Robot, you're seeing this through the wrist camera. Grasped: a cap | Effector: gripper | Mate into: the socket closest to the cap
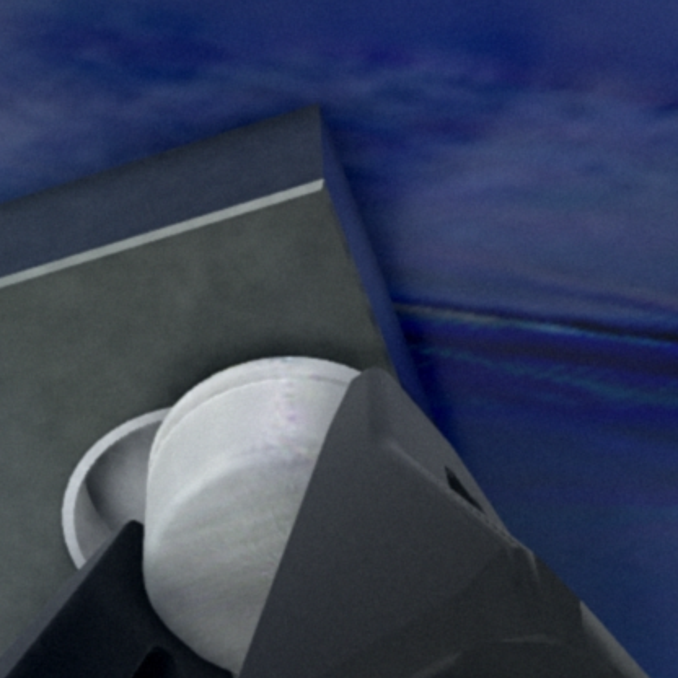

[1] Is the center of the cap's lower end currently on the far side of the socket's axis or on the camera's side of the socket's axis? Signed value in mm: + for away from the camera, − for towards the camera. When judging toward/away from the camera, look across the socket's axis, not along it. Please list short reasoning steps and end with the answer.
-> Leading end at (287, 473), socket at (207, 524)
Gap along the axis ≈ 4.9 mm
Pushed straight in, it lands at (287, 445)
Its miss has a component of 81.1 px towards the camera
Scale that way ≈ 6.91 px/mm
Offset = 81.1 / 6.91 = 11.7 mm
So: -11.7
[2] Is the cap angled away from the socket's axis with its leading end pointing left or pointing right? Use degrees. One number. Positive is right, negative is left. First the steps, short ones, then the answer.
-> Leading end at (287, 473)
10 mm back along its center line: (291, 534)
If it were straight, that would be at (288, 534)
The difference has a component of 2.9 px right
At about 9.57 px/mm, that's 2.9 / 9.57 = 0.3 mm
Its tail end leans asin(0.3 / 10) = 2° that way, so its leading end points left
So: -2
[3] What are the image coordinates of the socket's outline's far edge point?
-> (206, 626)
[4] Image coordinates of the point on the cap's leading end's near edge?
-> (293, 356)
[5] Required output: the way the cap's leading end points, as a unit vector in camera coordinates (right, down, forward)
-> [-0.01, -0.43, 0.90]
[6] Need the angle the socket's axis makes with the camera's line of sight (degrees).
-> 41
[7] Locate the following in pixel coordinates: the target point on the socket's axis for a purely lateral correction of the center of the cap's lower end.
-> (205, 553)
